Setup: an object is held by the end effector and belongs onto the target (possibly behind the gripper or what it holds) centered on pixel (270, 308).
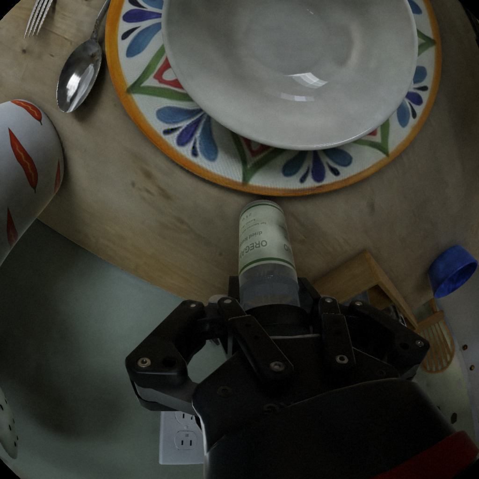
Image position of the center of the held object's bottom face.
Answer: (271, 321)

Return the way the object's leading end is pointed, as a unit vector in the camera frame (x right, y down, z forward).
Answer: [-0.01, -0.69, 0.72]

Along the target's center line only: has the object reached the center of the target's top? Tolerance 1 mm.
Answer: No

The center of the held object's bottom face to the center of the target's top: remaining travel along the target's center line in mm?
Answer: 12 mm

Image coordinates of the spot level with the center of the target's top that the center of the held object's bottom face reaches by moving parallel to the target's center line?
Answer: (270, 306)

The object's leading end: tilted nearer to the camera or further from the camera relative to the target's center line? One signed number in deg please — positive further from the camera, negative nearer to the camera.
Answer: 0

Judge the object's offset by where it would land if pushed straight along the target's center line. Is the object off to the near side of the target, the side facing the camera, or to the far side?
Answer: near

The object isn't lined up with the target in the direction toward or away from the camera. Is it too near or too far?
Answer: Too near
